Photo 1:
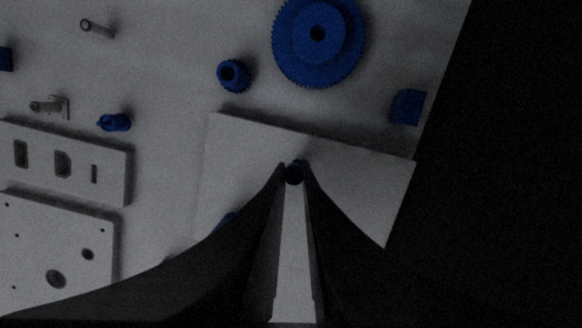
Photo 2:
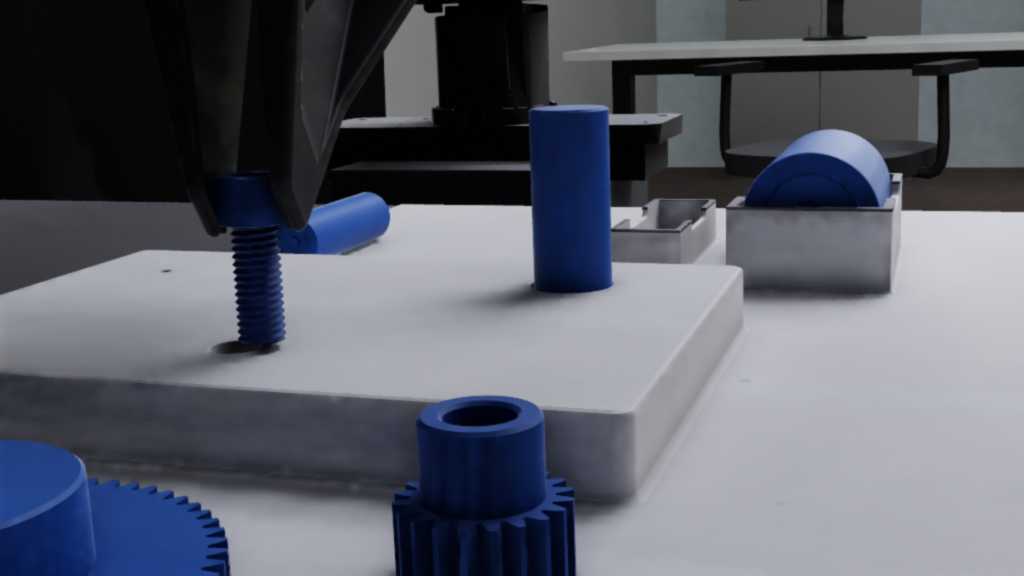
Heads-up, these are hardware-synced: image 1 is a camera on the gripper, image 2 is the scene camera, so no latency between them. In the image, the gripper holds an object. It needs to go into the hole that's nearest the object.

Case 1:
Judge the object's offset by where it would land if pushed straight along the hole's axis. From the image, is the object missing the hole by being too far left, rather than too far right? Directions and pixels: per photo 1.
Yes
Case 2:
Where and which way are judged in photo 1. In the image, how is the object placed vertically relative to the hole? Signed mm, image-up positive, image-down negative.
+1.4 mm
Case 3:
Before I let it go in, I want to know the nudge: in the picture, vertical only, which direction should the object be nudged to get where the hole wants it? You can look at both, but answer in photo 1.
Down
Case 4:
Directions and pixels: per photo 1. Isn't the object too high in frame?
Yes
